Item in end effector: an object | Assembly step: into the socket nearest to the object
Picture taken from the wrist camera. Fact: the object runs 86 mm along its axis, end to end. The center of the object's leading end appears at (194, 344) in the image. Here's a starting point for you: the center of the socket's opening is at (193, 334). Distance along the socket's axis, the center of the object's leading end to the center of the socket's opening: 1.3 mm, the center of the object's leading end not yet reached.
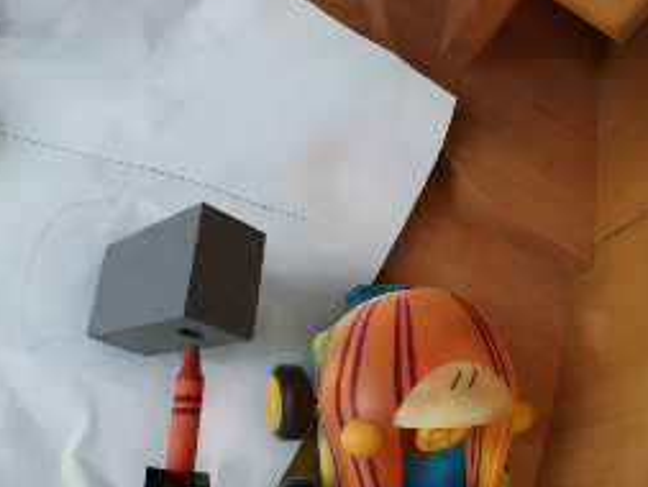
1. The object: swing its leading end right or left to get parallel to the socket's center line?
right
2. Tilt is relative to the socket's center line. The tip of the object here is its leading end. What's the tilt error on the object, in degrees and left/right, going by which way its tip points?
4° left
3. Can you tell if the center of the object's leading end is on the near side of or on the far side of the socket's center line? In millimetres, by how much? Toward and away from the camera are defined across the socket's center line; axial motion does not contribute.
Can't tell exactly from this view: somewhere between 3.0 mm to the far side and 16.0 mm to the far side. A closer look or another angle would help.
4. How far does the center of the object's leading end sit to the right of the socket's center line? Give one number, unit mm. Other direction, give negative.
0.6
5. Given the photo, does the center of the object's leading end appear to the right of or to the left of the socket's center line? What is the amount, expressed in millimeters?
right, 0.6 mm
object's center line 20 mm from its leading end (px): (187, 405)
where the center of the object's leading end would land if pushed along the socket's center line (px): (194, 340)
